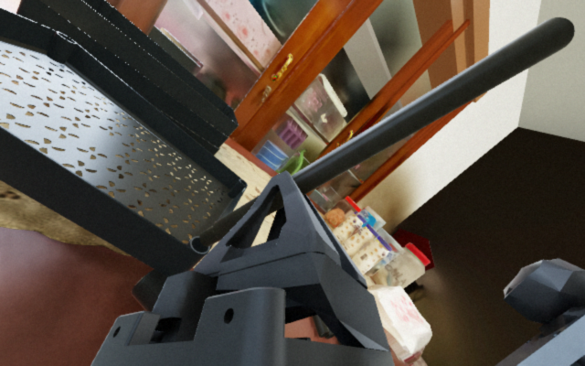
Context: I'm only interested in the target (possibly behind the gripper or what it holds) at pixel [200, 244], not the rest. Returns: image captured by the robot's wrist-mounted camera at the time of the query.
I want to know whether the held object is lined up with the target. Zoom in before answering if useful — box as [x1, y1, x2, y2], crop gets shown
[170, 200, 270, 300]
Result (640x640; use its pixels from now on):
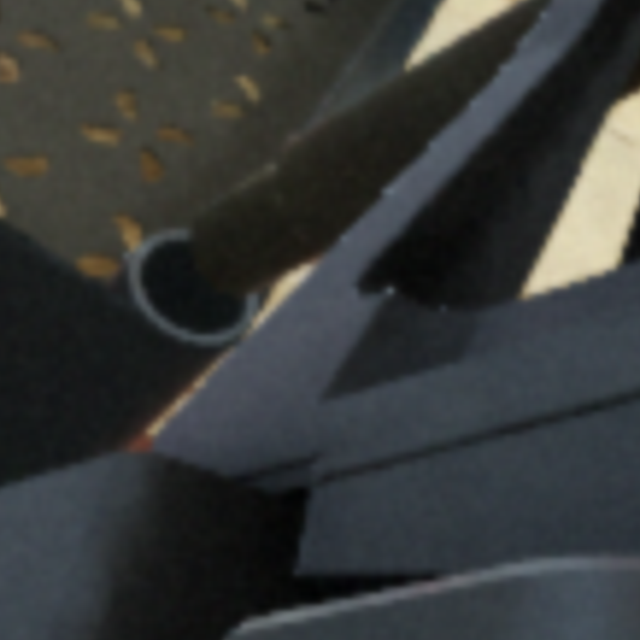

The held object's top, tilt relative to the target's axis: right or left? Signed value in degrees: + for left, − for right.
-13

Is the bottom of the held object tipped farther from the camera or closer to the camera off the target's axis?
Farther

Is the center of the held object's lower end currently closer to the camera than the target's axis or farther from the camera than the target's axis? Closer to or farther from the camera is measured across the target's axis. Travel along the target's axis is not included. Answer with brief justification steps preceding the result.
Bottom at (231, 249), target at (195, 285)
Gap along the axis ≈ 3.3 mm
Pushed straight in, it lands at (217, 264)
Its miss has a component of 29.7 px farther from the camera
Scale that way ≈ 5.85 px/mm
Offset = 29.7 / 5.85 = 5.1 mm
Answer: Farther

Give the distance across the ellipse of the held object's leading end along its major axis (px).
102

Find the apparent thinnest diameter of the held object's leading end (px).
82

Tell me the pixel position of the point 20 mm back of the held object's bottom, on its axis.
(342, 183)

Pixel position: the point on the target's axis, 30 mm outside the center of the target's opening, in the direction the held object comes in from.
(338, 132)

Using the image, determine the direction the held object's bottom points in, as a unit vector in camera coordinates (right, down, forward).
[-0.83, 0.50, 0.25]

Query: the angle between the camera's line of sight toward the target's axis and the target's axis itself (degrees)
48

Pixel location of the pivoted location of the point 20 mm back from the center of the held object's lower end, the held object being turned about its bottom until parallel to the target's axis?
(324, 150)

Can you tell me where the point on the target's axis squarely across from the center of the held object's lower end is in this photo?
(210, 269)
